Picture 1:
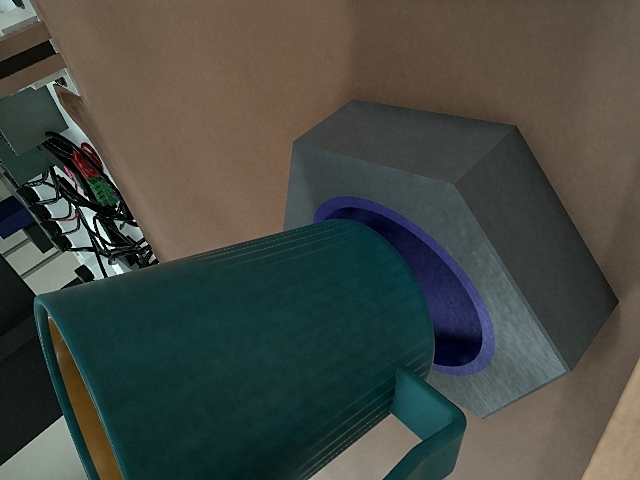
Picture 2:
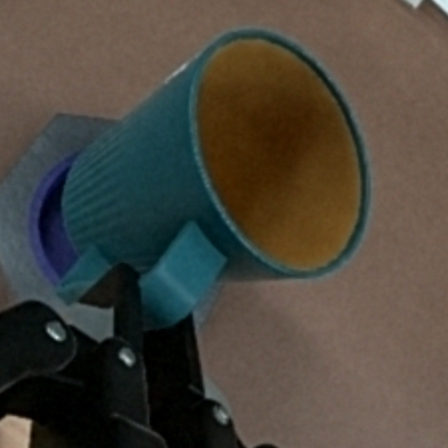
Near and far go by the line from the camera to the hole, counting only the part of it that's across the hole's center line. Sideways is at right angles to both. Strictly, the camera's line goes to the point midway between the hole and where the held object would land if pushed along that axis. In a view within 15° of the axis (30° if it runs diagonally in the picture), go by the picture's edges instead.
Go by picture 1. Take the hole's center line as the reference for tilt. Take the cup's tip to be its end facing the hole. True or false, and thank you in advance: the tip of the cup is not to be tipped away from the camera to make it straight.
True
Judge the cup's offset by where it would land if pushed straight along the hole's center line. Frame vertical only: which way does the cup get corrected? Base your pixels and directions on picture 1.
Toward the bottom
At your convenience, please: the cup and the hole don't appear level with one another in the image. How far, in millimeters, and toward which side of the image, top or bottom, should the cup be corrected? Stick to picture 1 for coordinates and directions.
Toward the bottom, 3.2 mm
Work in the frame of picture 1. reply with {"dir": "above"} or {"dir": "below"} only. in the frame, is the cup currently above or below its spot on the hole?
{"dir": "above"}
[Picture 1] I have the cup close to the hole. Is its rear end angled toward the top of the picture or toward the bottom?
Top
